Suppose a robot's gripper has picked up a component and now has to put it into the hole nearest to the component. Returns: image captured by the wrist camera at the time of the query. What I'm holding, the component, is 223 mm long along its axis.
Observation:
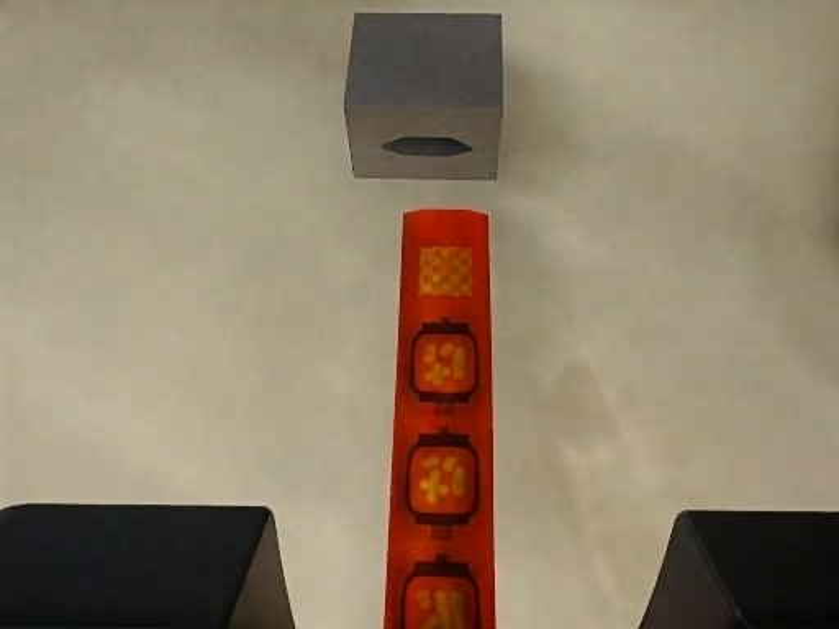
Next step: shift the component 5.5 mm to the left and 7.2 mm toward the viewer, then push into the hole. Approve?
No. Swing the component's tail end 3° toward the viewer, pivoting on its leading end. Then make that move, and guide it straight in.

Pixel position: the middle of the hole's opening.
(427, 146)

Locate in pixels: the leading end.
(445, 213)

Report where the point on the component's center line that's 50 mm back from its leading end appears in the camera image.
(443, 393)

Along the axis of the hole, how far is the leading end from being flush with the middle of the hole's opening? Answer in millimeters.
15.9 mm

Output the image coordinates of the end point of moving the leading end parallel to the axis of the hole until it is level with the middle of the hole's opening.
(447, 165)

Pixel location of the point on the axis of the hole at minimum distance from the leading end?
(424, 194)
